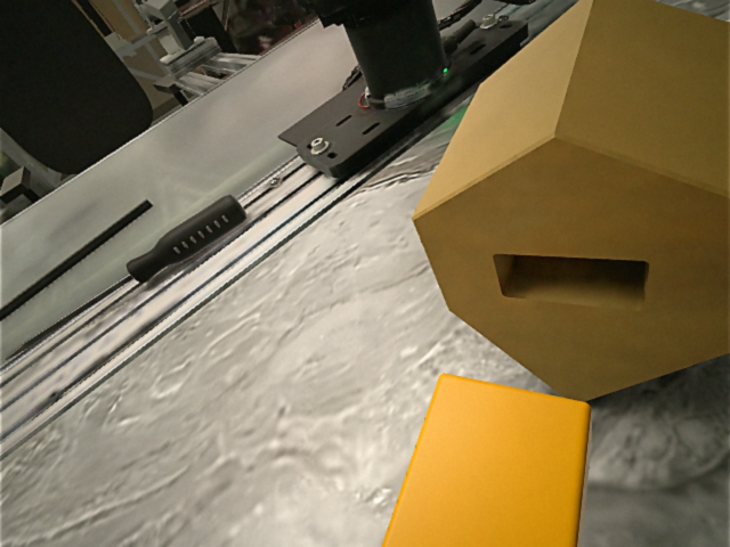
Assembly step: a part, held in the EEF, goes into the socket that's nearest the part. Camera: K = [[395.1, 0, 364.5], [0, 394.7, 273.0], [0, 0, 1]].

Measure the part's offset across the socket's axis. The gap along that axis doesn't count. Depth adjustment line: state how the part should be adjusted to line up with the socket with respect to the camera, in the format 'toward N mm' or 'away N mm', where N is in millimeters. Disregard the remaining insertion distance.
toward 7.4 mm
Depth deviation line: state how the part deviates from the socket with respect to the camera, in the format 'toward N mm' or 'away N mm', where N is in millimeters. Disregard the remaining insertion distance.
away 7.4 mm
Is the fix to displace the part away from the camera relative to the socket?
No
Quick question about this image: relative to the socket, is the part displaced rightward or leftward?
It's displaced leftward.
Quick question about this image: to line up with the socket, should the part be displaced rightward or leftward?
It should be displaced rightward.
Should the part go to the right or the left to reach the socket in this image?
The right
